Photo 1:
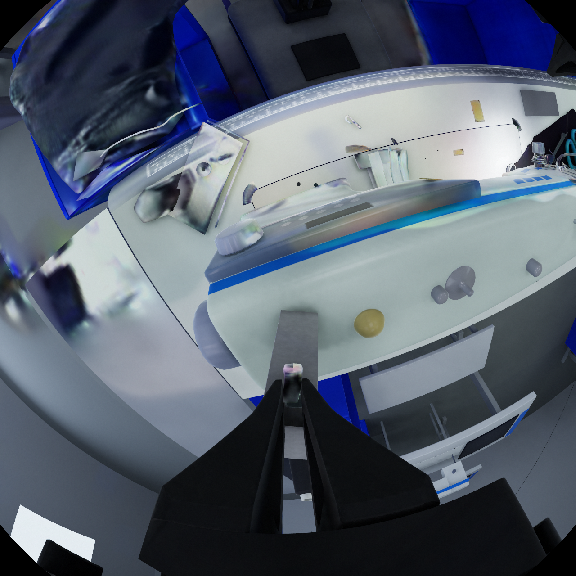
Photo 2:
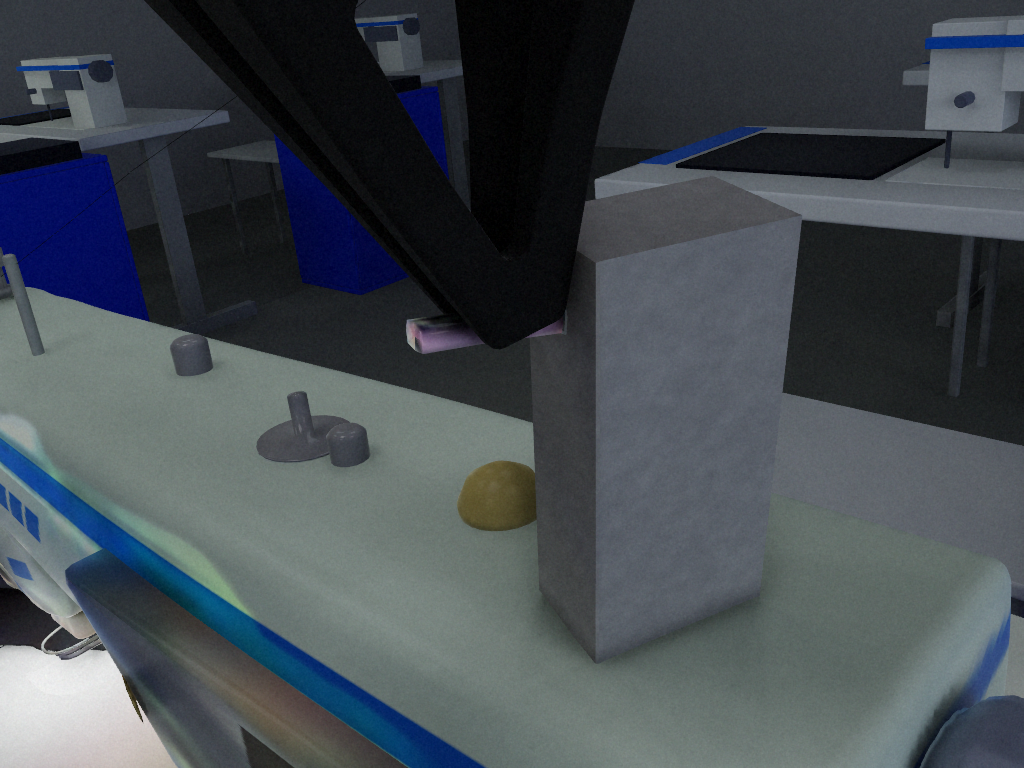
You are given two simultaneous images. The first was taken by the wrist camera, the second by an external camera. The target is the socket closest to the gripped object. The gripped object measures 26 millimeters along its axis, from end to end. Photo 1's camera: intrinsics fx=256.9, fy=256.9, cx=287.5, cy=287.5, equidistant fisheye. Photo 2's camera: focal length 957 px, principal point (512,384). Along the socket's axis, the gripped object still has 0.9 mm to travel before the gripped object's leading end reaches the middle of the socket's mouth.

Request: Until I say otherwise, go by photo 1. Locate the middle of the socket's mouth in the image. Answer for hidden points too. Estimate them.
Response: (297,400)
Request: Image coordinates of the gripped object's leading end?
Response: (290,398)
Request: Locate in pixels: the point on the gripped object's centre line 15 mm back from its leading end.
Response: (291,382)
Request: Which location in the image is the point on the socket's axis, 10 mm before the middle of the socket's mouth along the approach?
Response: (298,388)
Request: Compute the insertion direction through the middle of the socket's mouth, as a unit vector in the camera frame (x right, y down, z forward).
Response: [-0.04, 0.86, 0.51]
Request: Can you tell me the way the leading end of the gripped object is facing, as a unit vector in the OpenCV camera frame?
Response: [-0.03, 0.80, 0.60]
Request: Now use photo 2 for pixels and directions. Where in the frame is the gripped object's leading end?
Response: (554,316)
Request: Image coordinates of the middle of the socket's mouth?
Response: (551,308)
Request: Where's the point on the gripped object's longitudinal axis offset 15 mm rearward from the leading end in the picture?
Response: (475,328)
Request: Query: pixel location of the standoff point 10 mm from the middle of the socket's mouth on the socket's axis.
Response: (499,320)
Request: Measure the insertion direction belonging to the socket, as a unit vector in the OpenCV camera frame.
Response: [0.90, -0.24, 0.35]
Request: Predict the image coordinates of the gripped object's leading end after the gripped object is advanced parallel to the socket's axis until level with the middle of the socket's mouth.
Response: (559,315)
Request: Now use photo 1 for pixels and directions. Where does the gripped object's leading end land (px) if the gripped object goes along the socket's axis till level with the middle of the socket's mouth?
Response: (290,400)
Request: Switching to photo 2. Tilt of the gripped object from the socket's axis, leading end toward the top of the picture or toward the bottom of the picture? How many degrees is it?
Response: Down, 5.0°
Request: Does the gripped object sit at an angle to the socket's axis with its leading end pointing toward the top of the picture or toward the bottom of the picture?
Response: Down
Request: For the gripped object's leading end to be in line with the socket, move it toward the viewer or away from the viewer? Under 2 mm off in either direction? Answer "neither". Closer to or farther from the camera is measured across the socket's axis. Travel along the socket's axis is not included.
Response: Away
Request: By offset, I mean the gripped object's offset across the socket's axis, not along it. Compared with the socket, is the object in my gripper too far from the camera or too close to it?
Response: It's too close to the camera.
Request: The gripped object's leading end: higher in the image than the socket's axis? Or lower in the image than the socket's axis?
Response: Lower
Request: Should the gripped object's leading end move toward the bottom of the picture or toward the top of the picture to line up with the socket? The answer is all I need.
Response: Up
